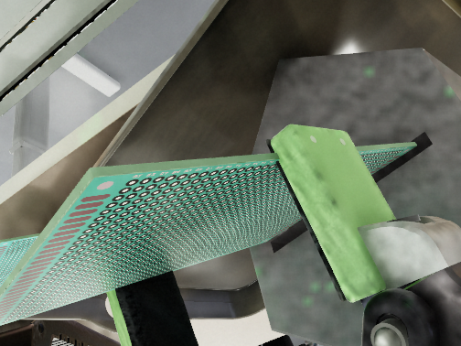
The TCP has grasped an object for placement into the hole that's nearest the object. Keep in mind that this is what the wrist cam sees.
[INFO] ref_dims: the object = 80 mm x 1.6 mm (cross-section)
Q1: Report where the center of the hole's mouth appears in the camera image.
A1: (339, 200)
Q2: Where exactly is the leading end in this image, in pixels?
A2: (329, 199)
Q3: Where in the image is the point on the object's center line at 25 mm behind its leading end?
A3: (293, 207)
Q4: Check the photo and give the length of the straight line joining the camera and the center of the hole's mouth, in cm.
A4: 18.1 cm
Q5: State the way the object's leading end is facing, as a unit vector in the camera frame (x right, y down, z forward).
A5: [0.69, -0.07, 0.72]
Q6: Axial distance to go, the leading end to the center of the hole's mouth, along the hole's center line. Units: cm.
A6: 0.64 cm
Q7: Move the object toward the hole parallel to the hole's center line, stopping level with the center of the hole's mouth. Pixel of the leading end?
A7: (339, 201)
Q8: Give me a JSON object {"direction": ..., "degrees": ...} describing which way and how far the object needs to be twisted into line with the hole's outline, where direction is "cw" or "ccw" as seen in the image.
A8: {"direction": "ccw", "degrees": 3.4}
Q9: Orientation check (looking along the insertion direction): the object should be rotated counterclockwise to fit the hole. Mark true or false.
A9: True
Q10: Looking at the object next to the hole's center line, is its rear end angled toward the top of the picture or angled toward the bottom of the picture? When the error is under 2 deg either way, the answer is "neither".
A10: Down
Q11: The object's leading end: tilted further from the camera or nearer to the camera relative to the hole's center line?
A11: Further
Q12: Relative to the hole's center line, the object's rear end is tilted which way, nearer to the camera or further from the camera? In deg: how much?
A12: 11.2 deg nearer
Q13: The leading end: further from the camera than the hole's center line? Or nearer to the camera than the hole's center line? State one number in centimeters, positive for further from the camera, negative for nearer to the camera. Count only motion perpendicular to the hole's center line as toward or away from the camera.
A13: -0.03
